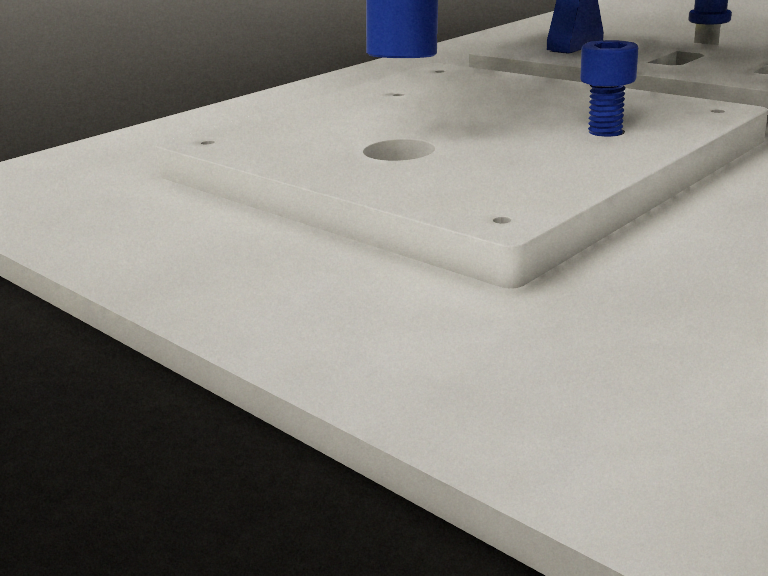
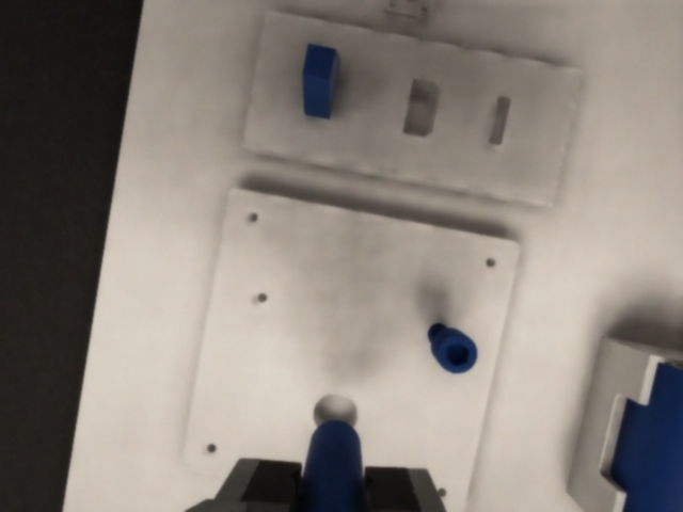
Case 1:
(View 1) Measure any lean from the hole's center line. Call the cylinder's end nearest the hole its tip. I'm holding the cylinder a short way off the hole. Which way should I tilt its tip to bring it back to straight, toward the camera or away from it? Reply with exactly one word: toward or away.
away
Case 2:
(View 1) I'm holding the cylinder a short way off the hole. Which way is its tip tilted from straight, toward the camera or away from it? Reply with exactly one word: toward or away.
toward
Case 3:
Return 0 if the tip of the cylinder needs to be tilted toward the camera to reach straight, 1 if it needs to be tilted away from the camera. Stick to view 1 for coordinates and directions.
1
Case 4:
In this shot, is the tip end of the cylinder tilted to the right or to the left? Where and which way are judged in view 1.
It's tilted to the left.
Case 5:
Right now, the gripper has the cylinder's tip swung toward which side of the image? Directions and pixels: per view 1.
Left
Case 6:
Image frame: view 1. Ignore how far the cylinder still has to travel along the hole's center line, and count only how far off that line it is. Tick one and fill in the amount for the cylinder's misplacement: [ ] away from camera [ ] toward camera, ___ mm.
Away from camera, 1.5 mm
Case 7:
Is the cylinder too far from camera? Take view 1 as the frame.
Yes
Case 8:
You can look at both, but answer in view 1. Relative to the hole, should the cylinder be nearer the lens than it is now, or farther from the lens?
Nearer
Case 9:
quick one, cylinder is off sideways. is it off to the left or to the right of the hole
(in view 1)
to the right
